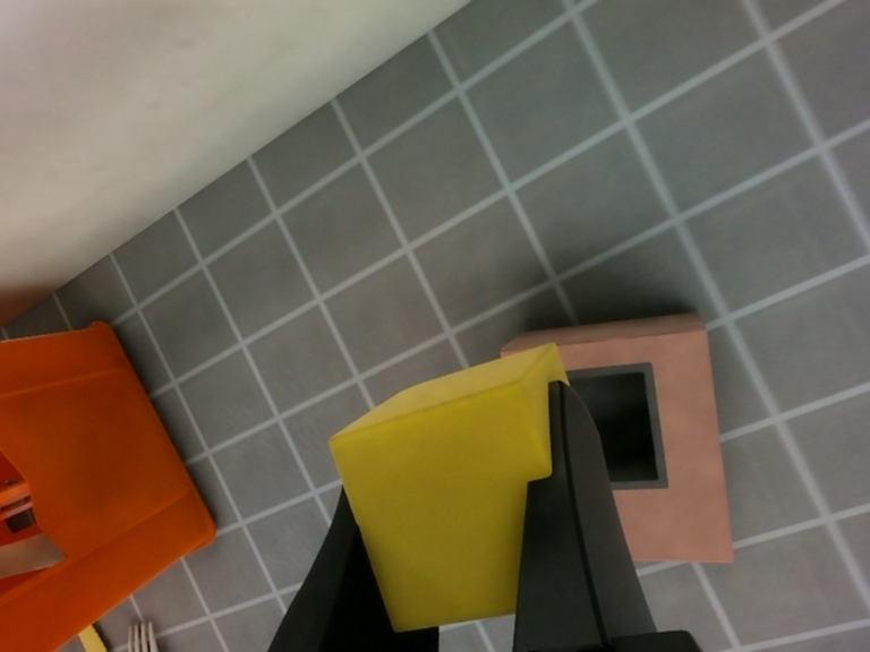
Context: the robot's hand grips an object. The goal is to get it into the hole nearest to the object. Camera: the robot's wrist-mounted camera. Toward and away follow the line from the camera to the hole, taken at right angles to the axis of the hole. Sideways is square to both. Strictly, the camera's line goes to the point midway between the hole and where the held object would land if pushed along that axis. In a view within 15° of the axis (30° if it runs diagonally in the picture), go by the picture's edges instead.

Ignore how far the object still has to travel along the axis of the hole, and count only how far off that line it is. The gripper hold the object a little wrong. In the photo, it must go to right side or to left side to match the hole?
Right side

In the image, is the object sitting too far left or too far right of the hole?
Left

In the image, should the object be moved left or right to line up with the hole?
Right

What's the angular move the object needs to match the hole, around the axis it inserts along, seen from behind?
11 degrees clockwise

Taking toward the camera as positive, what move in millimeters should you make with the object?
-14 mm
